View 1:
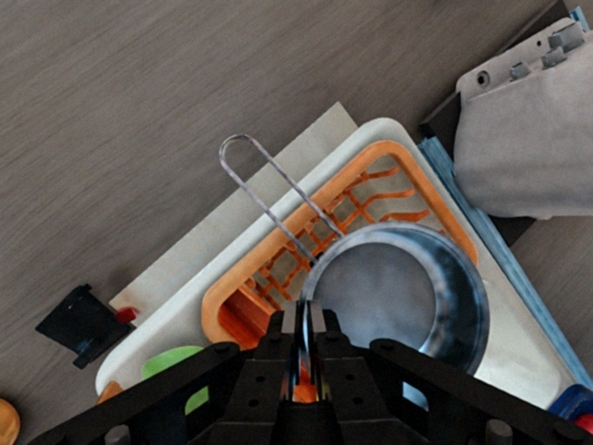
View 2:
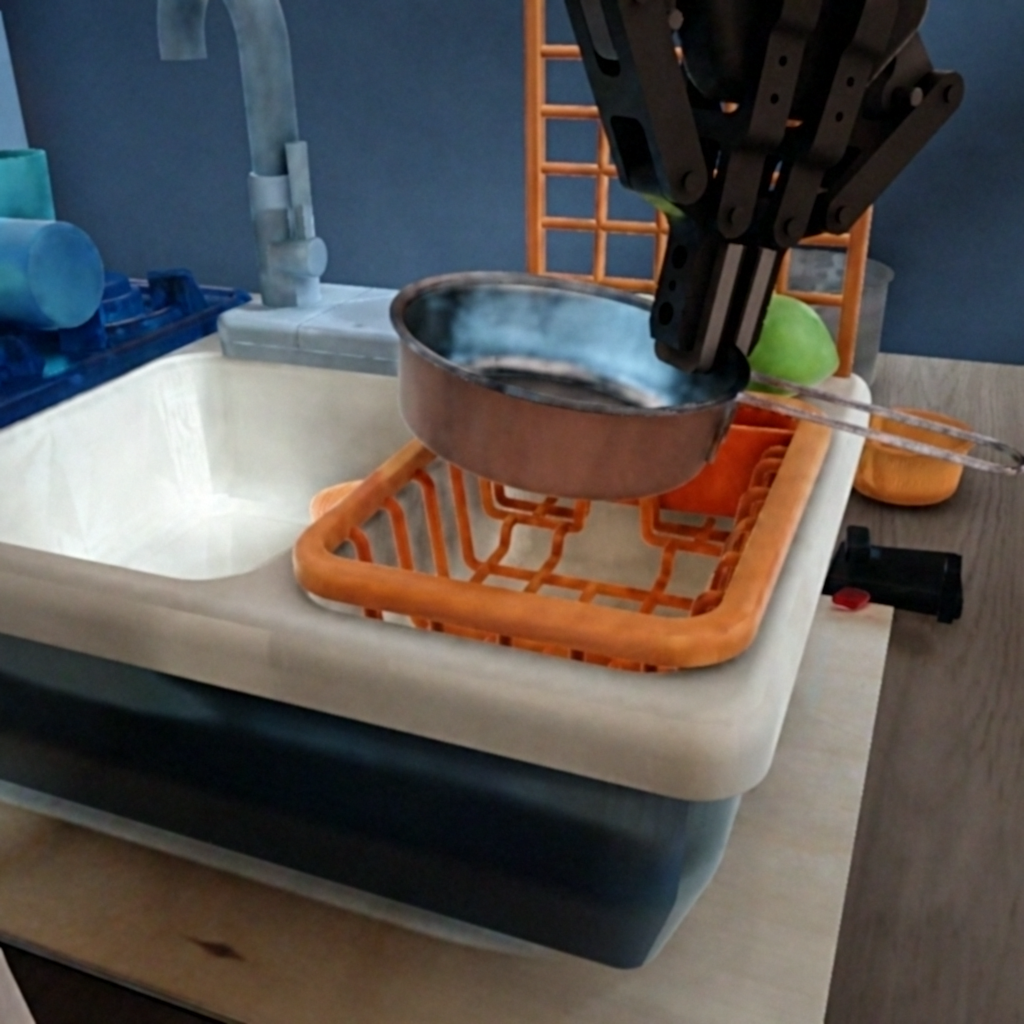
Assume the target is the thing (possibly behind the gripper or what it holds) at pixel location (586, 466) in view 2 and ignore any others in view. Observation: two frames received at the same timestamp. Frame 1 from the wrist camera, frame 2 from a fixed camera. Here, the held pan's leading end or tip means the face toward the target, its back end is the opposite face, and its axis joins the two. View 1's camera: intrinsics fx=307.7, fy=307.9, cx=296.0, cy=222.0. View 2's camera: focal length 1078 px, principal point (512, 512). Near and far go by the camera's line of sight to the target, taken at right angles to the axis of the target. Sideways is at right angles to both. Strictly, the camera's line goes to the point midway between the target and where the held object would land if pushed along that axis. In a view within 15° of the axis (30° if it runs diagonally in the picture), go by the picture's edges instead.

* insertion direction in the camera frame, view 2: [0.02, 0.90, 0.44]
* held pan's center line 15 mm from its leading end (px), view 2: (561, 381)
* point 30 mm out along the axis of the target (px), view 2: (588, 365)
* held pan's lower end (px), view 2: (551, 430)
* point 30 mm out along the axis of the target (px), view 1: (382, 306)
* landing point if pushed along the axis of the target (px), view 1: (367, 300)
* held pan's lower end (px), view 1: (374, 306)
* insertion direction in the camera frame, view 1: [-0.24, -0.11, 0.96]
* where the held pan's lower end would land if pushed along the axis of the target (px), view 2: (551, 461)
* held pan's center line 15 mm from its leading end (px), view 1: (385, 313)
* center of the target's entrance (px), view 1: (357, 288)
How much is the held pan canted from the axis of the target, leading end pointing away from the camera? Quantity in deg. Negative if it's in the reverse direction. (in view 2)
+3
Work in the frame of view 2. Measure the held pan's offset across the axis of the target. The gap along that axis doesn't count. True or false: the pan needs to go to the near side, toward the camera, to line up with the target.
True
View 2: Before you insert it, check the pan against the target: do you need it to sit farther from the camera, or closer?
Closer
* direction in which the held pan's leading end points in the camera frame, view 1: [-0.11, 0.02, 0.99]
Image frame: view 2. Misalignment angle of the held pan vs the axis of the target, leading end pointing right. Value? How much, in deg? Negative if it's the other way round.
-10
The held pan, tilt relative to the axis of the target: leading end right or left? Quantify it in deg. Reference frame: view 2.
10° left
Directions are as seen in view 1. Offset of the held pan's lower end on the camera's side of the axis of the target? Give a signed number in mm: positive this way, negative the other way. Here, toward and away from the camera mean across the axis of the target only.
-10
